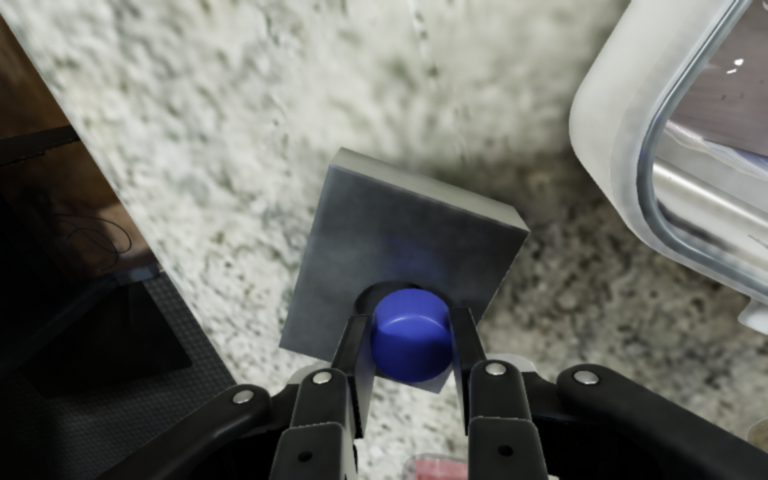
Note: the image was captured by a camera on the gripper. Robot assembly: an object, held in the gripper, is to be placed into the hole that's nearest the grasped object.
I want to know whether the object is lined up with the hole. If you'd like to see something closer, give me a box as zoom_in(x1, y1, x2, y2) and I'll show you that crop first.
zoom_in(350, 220, 540, 410)
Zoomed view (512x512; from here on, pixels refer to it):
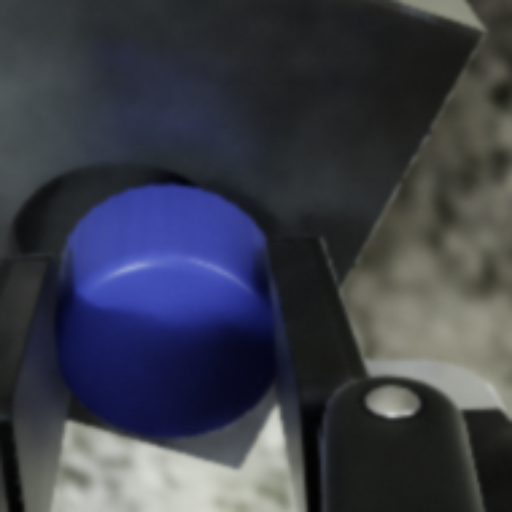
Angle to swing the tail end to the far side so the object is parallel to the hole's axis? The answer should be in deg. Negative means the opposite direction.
2
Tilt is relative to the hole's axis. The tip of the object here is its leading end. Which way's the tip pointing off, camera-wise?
Away from the camera.
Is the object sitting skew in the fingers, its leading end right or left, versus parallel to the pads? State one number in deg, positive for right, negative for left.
1
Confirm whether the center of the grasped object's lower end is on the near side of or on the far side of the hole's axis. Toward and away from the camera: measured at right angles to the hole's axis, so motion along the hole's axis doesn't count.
Near side
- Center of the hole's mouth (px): (122, 262)
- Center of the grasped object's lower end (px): (167, 278)
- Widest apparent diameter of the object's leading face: 216 px
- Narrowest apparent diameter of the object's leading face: 179 px
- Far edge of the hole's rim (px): (121, 354)
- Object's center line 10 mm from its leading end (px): (167, 322)
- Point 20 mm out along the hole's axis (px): (118, 354)
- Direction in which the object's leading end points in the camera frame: [0.06, -0.40, 0.92]
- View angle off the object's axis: 35°
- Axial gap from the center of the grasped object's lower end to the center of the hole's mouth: 0.7 cm
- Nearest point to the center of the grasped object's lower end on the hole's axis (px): (120, 293)
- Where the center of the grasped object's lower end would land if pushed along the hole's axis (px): (166, 247)
